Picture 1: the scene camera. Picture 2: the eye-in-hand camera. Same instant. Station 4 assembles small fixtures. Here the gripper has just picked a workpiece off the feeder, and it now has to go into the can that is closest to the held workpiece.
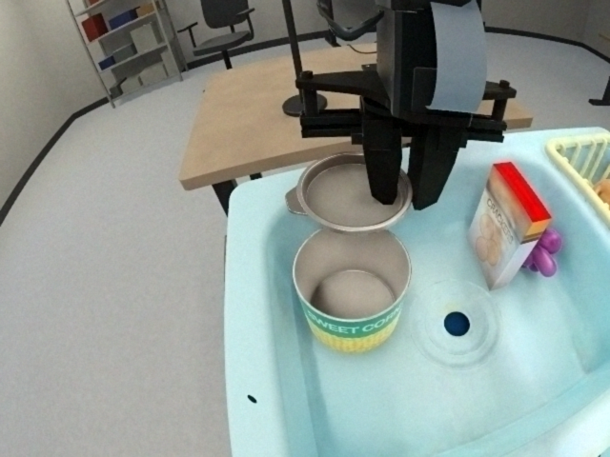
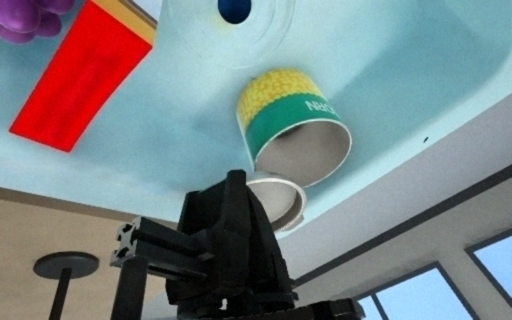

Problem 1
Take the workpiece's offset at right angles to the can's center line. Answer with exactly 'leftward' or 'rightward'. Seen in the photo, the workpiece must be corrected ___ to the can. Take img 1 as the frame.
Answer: leftward

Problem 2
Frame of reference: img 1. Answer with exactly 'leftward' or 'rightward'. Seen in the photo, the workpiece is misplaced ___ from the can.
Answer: rightward

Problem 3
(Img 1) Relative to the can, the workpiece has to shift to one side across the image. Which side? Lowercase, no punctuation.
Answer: left

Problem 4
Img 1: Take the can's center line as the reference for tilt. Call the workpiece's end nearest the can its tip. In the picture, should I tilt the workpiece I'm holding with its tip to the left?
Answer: No

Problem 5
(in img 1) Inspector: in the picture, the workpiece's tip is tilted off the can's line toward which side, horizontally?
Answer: Left

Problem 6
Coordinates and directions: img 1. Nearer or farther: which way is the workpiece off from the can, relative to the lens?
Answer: Farther

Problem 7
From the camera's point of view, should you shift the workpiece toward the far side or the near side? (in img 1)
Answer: The near side

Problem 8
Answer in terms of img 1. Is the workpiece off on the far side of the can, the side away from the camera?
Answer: Yes
